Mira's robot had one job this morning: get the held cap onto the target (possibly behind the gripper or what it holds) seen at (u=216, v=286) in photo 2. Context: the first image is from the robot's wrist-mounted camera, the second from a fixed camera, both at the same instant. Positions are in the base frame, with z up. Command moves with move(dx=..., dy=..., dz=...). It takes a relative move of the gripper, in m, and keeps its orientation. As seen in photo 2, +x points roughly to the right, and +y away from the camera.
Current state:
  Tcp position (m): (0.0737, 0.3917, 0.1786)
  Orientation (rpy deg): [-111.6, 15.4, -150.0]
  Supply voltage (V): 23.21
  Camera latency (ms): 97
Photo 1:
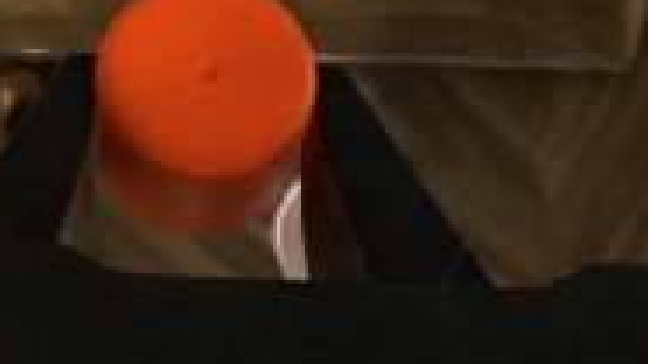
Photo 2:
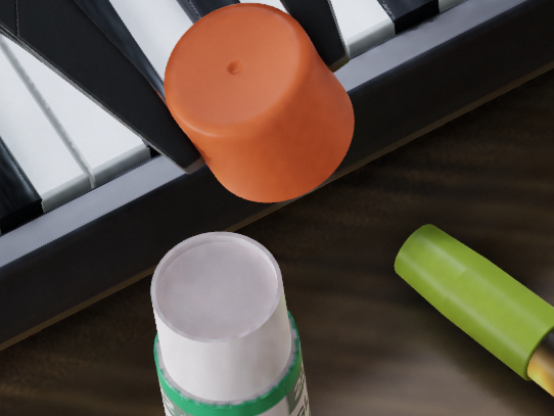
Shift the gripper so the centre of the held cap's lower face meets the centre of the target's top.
move(dx=-0.0141, dy=-0.0059, dz=-0.0371)
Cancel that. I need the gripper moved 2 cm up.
move(dx=0.0000, dy=0.0000, dz=0.0200)
